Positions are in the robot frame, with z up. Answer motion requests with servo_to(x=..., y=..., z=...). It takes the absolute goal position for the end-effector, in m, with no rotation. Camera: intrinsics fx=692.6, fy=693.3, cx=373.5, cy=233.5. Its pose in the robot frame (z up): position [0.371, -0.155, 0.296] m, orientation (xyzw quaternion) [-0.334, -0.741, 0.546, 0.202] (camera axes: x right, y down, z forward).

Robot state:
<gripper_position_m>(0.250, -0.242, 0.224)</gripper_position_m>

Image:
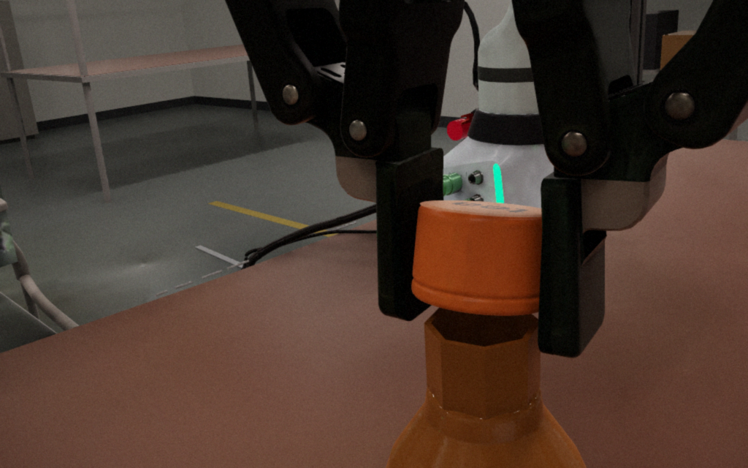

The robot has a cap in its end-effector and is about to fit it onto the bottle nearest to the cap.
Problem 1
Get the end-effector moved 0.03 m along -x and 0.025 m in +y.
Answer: servo_to(x=0.220, y=-0.217, z=0.224)
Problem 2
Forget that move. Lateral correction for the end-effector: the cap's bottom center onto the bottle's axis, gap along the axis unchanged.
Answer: servo_to(x=0.252, y=-0.240, z=0.224)
